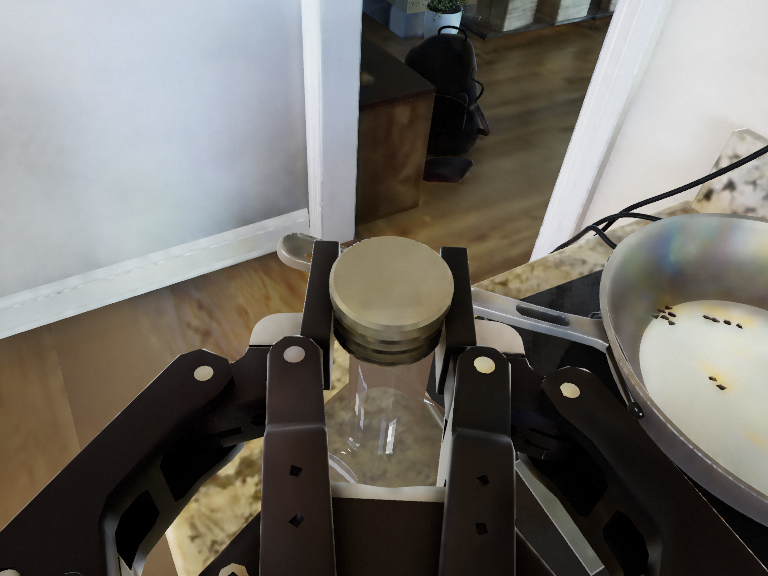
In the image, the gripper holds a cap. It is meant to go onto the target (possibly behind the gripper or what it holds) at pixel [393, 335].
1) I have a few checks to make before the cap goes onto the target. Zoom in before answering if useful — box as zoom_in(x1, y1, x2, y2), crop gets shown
zoom_in(270, 240, 470, 440)
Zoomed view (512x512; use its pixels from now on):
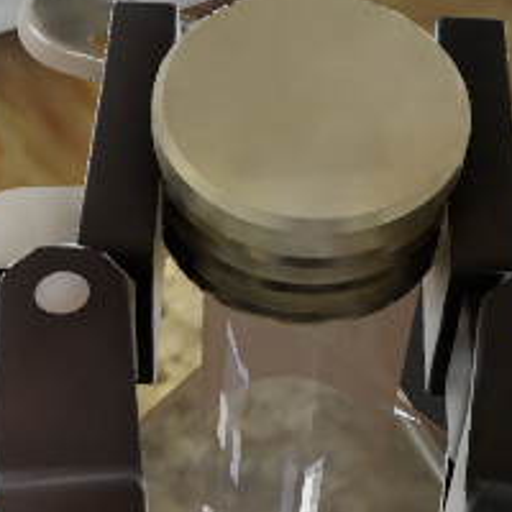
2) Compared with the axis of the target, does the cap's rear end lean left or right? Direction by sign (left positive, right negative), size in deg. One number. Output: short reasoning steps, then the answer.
Bottom at x=302, y=200
10 mm back along its center line: x=308, y=141
If it were straight, that would be at x=309, y=135
The difference has a component of 0.1 px left
At about 9.98 px/mm, that's 0.1 / 9.98 = 0.0 mm
Its rear end leans asin(0.0 / 10) = 0° that way
So: 0
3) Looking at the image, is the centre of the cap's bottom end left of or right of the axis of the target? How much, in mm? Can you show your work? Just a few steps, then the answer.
Bottom at x=302, y=200, target at x=315, y=244
Gap along the axis ≈ 11.4 mm
Pushed straight on, it lands at x=294, y=269
Its miss has a component of 17.8 px left
Scale that way ≈ 8.93 px/mm
Offset = 17.8 / 8.93 = 2.0 mm
So: 2.0 mm left
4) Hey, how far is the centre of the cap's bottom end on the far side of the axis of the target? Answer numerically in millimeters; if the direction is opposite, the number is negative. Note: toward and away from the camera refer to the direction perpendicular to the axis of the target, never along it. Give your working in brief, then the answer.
Bottom at x=302, y=200, target at x=315, y=244
Gap along the axis ≈ 11.4 mm
Pushed straight on, it lands at x=294, y=269
Its miss has a component of 26.4 px closer to the camera
Scale that way ≈ 6.93 px/mm
Offset = 26.4 / 6.93 = 3.8 mm
So: -3.8
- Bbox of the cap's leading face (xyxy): [155, 90, 448, 326]
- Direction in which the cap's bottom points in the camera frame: [-0.06, 0.64, 0.77]
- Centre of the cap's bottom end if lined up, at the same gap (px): x=323, y=176
